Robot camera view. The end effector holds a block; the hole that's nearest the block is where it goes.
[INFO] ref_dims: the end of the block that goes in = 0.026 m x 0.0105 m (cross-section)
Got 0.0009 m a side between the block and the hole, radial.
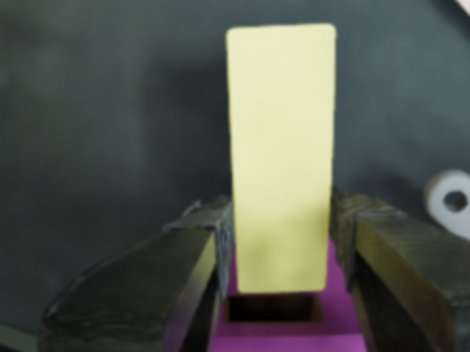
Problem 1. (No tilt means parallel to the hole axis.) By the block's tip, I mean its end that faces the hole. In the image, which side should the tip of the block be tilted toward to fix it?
Left
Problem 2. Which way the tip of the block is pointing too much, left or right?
It points too much to the right.
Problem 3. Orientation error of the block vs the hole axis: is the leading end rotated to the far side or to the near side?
Near side
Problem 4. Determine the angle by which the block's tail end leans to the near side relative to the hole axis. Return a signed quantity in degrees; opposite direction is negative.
-5
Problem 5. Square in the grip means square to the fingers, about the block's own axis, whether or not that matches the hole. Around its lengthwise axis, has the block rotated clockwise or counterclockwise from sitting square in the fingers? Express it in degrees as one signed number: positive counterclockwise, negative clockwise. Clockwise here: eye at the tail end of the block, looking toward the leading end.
-1
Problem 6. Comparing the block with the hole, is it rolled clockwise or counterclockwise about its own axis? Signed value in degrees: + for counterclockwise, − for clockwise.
-2
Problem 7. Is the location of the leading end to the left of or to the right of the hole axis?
Right
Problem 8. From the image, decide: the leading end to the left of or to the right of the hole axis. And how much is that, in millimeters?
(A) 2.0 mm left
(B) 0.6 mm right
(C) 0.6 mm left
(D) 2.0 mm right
D
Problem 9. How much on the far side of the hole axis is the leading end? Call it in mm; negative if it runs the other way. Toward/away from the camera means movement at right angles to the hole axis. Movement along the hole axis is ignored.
-1.5
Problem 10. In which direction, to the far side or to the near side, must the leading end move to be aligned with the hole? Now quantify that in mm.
Far side, 1.5 mm
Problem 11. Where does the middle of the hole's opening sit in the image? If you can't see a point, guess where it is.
(272, 308)
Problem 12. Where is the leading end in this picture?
(280, 284)
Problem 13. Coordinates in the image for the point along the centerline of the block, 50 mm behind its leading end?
(280, 125)
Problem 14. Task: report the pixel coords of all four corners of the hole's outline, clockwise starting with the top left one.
(228, 295), (313, 295), (318, 320), (228, 321)
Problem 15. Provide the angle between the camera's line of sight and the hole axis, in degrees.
47°
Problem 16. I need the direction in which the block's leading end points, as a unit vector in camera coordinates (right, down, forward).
[0.03, 0.94, 0.34]
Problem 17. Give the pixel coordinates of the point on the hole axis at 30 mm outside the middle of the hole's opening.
(277, 231)
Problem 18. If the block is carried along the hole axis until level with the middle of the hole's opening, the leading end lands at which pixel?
(278, 312)
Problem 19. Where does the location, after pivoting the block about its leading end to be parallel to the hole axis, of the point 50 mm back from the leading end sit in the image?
(291, 131)
